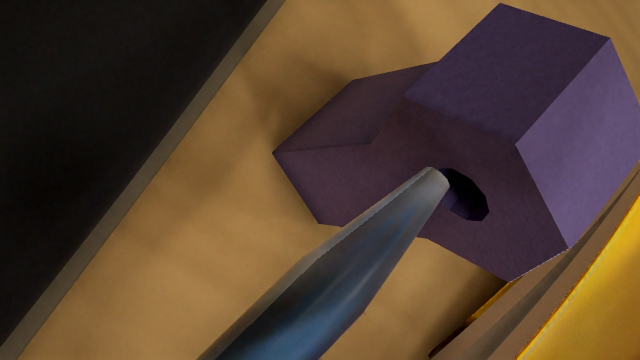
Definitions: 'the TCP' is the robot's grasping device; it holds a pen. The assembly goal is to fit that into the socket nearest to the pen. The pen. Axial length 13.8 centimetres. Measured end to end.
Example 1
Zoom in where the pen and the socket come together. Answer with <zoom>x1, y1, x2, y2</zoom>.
<zoom>180, 20, 520, 360</zoom>
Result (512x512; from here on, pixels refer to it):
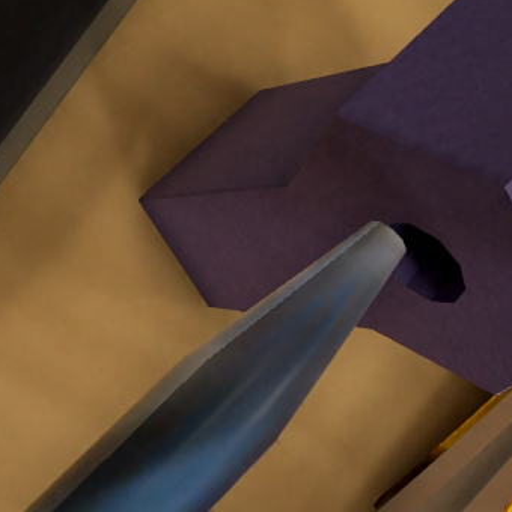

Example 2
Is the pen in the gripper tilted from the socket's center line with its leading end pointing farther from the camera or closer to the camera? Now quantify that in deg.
closer, 8°

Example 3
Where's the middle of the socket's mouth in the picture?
x=420, y=263

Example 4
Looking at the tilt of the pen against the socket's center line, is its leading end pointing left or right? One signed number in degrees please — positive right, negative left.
0

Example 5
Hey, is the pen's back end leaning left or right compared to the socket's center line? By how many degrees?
0°

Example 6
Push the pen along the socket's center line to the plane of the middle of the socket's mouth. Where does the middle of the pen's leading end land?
x=414, y=208

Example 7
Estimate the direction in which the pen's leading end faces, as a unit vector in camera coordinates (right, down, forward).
[0.67, -0.67, 0.32]

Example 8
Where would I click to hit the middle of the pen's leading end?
x=387, y=237

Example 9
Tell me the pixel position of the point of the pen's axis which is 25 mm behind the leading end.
x=183, y=454

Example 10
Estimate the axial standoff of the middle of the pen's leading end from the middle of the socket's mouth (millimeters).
4.0 mm

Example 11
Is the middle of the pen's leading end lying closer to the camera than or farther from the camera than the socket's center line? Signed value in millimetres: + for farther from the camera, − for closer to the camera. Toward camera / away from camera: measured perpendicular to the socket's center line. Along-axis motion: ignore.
-5.8

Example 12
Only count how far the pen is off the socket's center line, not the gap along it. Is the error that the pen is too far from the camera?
No

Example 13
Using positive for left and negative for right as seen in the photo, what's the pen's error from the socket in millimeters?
+3.6 mm

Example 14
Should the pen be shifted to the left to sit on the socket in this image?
No

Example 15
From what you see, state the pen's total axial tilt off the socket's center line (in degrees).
8°
